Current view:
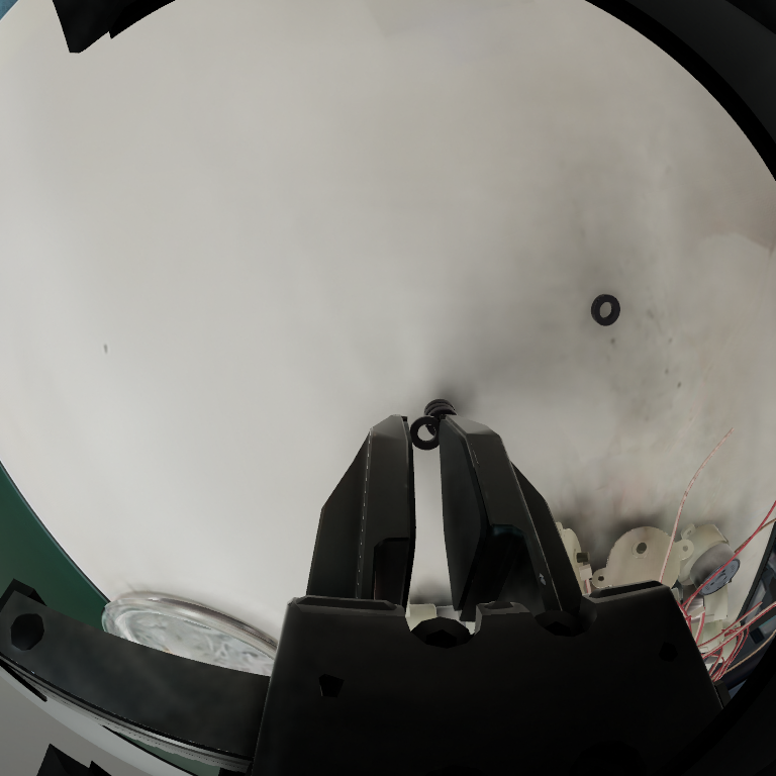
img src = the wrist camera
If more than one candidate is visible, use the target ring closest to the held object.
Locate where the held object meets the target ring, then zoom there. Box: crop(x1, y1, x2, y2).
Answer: crop(340, 360, 460, 480)
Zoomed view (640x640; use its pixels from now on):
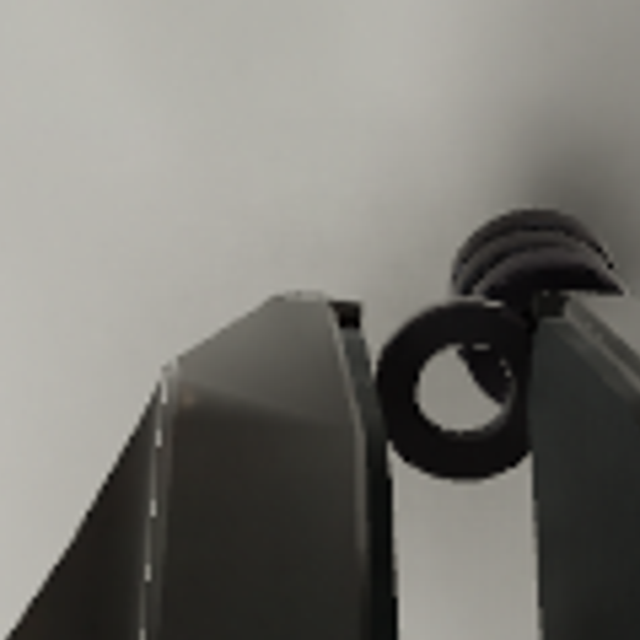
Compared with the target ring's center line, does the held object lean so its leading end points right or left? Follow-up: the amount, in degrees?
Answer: Left, 3°
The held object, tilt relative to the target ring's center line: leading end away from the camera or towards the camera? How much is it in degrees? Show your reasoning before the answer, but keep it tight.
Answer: If it were straight, the held object would be seen about 30° from end-on
It's seen about 14° from end-on
Its rear end leans 30 - 14 = 16° towards the camera, so its leading end points away from the camera
So: Away, 16°
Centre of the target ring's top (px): (551, 343)
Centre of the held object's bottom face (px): (462, 384)
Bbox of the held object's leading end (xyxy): [372, 295, 552, 472]
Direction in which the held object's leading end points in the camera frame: [0.02, -0.12, 0.99]
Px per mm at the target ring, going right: 18.7
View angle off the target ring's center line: 29°
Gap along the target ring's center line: 3.2 mm
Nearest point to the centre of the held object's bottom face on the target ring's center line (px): (557, 373)
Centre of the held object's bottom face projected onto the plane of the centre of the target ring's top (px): (458, 355)
